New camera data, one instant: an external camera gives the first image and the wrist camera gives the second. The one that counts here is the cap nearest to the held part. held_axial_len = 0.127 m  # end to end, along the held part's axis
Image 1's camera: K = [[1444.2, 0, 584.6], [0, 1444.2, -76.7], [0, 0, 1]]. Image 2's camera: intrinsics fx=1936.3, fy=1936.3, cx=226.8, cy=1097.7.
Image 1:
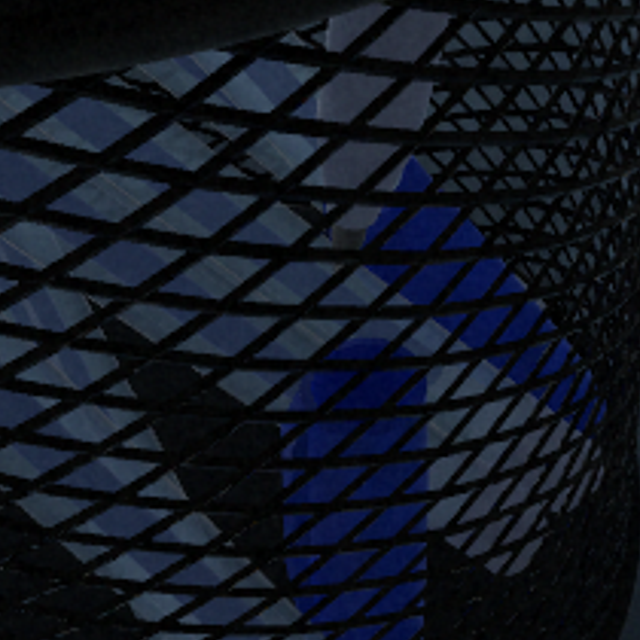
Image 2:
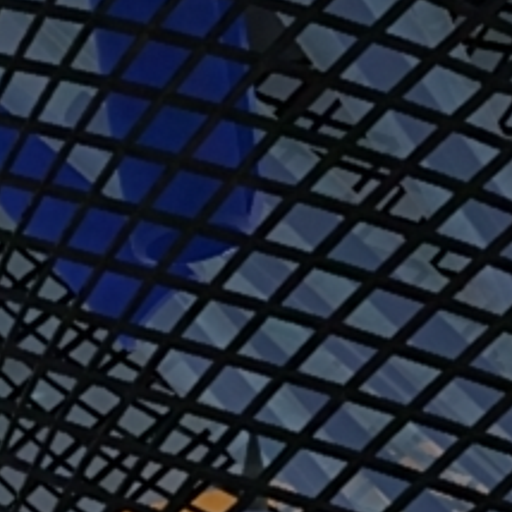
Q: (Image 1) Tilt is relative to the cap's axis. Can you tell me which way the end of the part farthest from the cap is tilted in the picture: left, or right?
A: Right

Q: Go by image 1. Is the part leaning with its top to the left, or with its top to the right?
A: Top to the right

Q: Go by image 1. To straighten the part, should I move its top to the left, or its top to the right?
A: Top to the left

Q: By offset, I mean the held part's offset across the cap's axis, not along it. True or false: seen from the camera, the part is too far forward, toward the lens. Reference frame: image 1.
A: True

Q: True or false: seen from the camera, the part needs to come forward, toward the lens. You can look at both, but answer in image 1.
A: False

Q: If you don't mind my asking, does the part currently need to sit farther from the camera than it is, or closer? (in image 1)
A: farther

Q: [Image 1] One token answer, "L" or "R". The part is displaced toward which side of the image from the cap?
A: L

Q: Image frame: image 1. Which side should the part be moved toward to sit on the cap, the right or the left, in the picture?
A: right
